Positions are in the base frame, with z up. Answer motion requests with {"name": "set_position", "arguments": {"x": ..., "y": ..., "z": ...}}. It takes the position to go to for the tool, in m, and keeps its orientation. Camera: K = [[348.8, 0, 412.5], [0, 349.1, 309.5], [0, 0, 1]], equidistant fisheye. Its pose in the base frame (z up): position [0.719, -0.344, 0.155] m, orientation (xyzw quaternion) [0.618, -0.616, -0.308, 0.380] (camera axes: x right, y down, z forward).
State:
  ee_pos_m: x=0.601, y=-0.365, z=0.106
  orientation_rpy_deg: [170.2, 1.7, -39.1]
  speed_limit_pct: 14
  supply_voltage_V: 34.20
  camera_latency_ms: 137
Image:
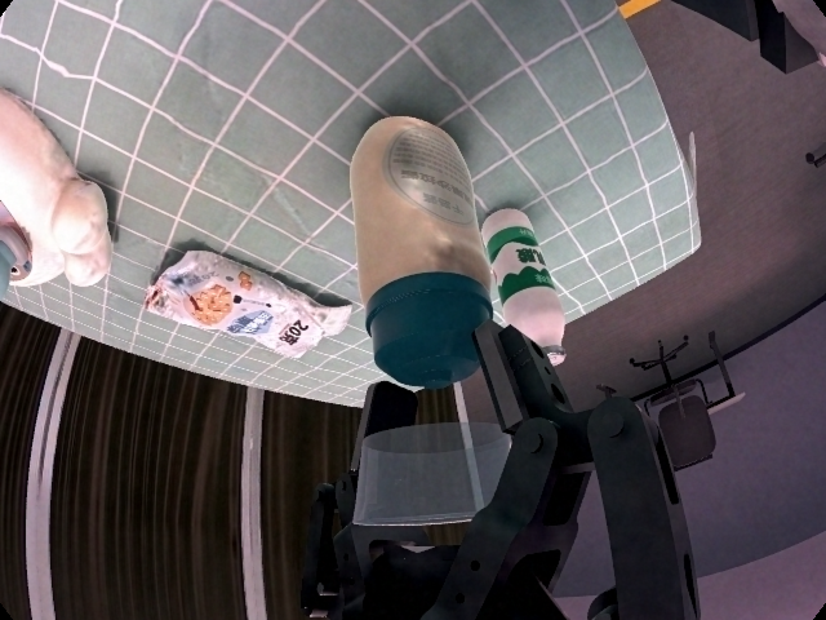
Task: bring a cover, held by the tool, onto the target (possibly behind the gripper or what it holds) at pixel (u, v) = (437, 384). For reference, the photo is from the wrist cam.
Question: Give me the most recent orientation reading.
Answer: [170.2, 1.7, -39.1]

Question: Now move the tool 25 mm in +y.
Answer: {"name": "set_position", "arguments": {"x": 0.601, "y": -0.340, "z": 0.106}}
